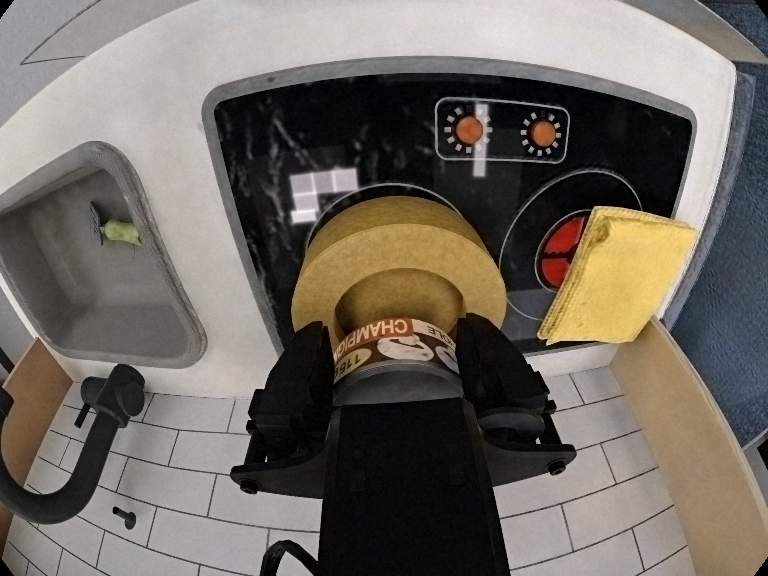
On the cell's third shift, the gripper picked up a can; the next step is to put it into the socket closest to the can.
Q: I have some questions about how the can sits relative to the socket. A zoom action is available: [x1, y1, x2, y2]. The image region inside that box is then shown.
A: [280, 210, 550, 480]
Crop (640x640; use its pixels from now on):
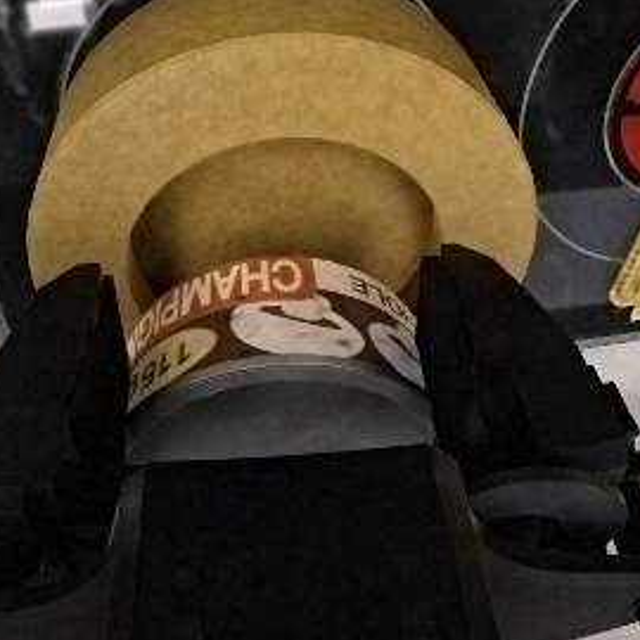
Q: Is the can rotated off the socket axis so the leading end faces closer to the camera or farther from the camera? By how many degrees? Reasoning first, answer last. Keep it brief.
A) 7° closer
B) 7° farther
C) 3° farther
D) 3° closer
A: If it were straight, the can would be seen about 51° from end-on
It's seen about 44° from end-on
Its back end leans 51 - 44 = 7° closer to the camera, so its leading end points farther from the camera
Answer: B
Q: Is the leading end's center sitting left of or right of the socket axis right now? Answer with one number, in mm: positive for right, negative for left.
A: -4.5
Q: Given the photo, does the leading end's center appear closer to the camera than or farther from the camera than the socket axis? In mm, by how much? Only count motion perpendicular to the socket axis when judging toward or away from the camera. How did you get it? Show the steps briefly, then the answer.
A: Leading end at [275, 378], socket at [287, 272]
Gap along the axis ≈ 11.5 mm
Pushed straight in, it lands at [271, 337]
Its miss has a component of 63.9 px farther from the camera
Scale that way ≈ 3.28 px/mm
Offset = 63.9 / 3.28 = 19.5 mm
Answer: Farther, 19.5 mm
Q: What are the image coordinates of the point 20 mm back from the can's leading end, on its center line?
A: [280, 450]
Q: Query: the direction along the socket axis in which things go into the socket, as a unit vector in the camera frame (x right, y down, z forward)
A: [-0.04, -0.60, 0.80]
